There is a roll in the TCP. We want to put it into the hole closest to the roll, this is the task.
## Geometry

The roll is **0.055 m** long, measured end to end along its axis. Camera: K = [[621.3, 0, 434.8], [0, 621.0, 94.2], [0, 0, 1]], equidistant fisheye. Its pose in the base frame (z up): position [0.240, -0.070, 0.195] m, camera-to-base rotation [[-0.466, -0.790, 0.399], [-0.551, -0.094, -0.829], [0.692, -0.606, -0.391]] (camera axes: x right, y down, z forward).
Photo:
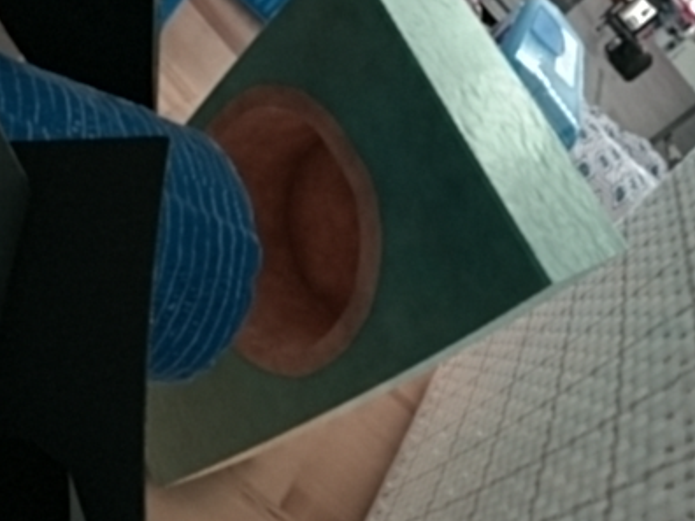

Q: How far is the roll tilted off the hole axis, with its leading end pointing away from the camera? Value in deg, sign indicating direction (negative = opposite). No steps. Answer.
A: 4

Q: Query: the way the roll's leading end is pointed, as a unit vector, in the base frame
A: [-0.19, -0.97, -0.15]
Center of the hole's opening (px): (264, 230)

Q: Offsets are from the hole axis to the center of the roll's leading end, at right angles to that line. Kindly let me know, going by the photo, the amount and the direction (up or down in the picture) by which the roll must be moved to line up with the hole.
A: Up, 5 mm
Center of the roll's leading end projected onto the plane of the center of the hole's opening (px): (273, 250)

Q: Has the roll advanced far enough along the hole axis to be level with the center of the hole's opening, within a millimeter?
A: No
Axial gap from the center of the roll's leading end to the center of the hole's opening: 24 mm
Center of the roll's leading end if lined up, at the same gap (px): (172, 237)

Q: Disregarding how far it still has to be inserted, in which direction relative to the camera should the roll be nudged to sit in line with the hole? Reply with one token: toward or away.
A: away

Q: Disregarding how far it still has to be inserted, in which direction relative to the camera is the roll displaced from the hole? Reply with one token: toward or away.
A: toward
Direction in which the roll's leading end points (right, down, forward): [0.52, 0.34, 0.79]

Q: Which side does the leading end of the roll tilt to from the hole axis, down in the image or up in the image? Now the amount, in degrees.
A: Down, 14°

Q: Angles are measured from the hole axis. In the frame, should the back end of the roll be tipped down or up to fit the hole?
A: down
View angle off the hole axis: 49°
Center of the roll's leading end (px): (181, 260)

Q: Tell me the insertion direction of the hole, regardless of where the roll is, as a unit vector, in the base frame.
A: [0.00, -1.00, 0.00]
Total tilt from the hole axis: 14°
